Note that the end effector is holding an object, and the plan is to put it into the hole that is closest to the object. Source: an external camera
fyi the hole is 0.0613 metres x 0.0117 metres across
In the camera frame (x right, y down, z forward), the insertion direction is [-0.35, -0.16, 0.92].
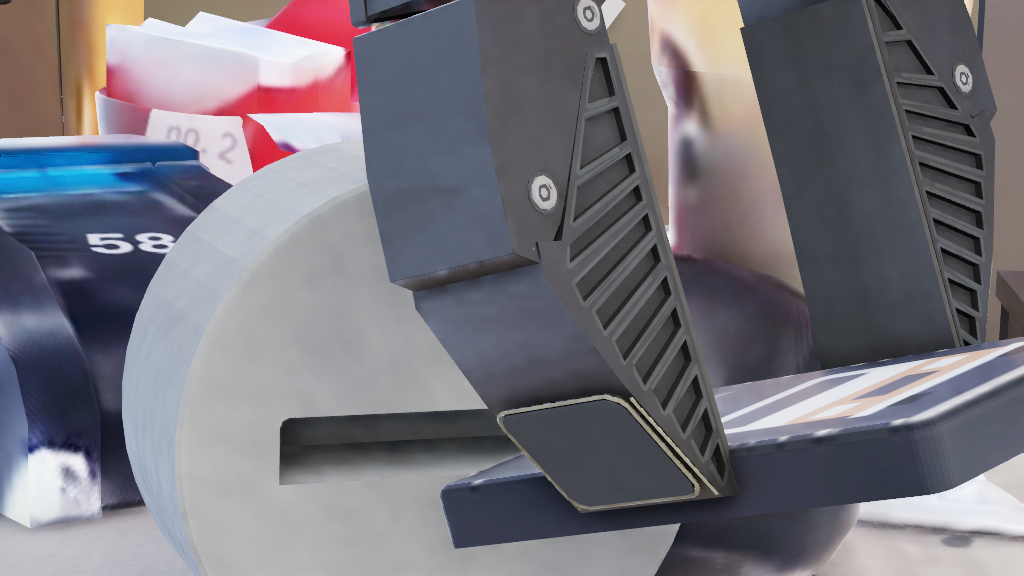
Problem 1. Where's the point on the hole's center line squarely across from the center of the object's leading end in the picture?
[500, 477]
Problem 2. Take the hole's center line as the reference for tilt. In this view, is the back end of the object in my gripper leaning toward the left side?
No
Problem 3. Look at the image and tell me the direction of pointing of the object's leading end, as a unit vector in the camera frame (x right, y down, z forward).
[-0.69, 0.16, 0.71]
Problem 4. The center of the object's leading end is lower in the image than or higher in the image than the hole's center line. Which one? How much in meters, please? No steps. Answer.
Higher, 0.001 m
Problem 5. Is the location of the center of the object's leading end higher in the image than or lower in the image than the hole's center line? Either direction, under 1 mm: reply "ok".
ok
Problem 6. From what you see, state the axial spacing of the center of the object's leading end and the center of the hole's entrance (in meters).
0.026 m
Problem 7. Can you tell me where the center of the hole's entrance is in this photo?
[450, 442]
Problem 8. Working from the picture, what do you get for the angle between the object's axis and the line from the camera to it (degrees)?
45°
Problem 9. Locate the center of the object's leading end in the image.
[562, 468]
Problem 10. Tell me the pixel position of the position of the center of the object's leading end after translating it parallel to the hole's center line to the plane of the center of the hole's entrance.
[508, 434]
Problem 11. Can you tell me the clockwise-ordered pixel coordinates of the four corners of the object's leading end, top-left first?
[430, 489], [665, 395], [680, 449], [447, 549]
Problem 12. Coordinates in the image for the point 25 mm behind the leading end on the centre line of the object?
[674, 452]
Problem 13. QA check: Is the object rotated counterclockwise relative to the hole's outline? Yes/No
Yes
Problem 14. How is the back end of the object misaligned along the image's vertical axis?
Tilted up
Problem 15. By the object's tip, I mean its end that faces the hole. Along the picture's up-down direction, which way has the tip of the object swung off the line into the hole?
Downward
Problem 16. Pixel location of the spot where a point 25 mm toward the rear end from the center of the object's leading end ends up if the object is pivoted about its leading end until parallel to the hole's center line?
[621, 505]
